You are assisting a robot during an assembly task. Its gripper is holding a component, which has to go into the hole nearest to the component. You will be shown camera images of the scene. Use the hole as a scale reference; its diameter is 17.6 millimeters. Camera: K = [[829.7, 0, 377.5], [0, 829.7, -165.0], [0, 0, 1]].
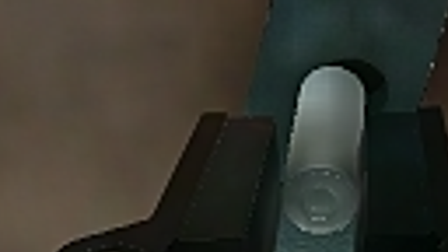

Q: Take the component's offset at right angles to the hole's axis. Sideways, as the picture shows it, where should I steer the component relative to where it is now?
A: Further right
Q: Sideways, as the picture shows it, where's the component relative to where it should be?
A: Too far left
